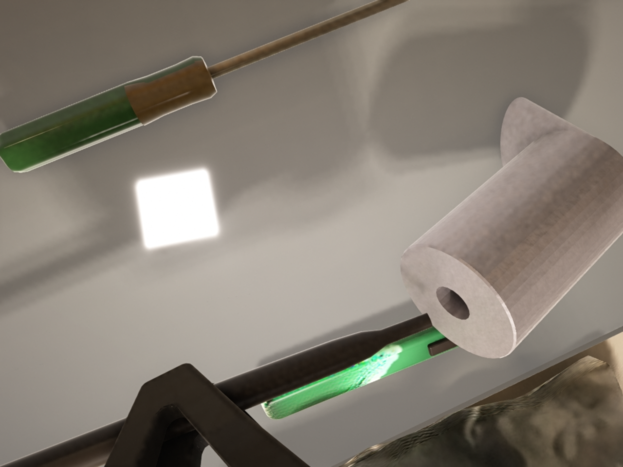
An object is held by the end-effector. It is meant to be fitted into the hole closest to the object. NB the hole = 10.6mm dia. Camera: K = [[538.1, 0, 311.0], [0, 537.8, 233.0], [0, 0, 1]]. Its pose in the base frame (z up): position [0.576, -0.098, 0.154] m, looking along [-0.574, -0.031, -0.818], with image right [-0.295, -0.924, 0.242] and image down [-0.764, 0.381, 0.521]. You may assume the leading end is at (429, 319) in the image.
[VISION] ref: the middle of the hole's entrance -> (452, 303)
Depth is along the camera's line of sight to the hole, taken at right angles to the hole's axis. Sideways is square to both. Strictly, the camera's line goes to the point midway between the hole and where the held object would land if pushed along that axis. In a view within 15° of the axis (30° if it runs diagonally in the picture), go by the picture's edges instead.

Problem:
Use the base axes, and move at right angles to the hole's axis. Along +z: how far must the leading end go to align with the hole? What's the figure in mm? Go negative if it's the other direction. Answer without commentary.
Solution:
3.4
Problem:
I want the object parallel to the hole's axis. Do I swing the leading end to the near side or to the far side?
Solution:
Far side
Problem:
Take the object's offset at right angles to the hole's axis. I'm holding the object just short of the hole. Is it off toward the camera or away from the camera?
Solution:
It's off away from the camera.
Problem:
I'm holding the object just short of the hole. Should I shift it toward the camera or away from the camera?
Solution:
I should shift it toward the camera.
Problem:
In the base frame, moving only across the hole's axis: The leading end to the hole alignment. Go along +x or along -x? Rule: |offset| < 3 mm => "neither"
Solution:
+x
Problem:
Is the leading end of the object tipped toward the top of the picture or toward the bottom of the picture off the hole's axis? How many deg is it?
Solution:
Down, 22 deg
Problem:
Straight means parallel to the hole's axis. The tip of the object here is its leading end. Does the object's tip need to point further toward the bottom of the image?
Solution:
No
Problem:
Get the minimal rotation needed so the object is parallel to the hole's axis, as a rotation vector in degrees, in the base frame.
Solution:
[27, 0, -1]
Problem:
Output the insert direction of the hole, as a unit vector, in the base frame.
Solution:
[-0.01, -0.91, -0.42]
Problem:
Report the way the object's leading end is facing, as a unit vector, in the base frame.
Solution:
[0.01, -1.00, 0.05]
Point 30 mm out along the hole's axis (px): (371, 379)
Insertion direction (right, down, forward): [0.74, -0.56, 0.37]
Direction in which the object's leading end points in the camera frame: [0.93, -0.36, -0.01]
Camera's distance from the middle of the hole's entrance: 14.5 cm
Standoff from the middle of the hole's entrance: 5.5 mm
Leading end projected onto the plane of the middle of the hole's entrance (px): (443, 306)
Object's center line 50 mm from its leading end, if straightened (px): (286, 454)
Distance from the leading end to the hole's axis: 5.3 mm
